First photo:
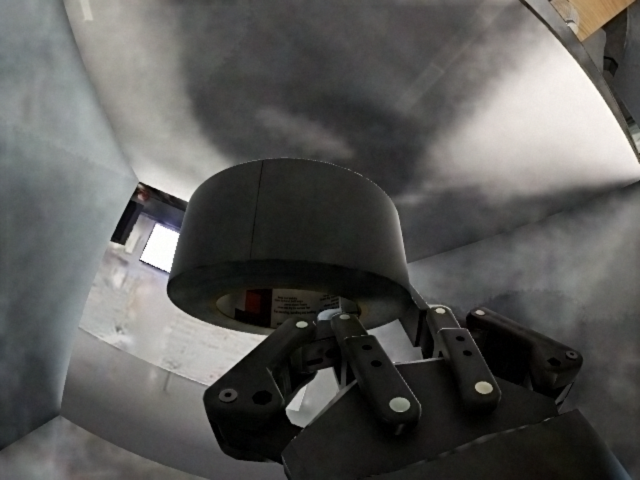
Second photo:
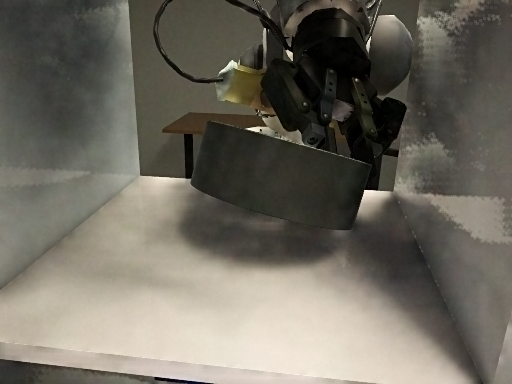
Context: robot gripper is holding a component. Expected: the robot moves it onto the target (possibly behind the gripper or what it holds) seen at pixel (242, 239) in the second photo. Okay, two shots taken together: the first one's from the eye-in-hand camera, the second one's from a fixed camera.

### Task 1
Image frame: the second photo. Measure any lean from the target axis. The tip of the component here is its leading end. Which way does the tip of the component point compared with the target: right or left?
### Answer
Left

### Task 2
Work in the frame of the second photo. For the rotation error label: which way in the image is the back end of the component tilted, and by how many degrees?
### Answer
Right, 14°

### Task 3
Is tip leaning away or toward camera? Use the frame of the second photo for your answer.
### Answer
toward

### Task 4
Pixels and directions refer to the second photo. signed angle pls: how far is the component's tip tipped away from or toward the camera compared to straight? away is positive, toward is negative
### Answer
-14°

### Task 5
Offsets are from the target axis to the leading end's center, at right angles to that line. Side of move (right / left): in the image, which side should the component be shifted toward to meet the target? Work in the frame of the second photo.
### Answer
Left

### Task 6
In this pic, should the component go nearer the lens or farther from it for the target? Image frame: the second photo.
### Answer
Farther
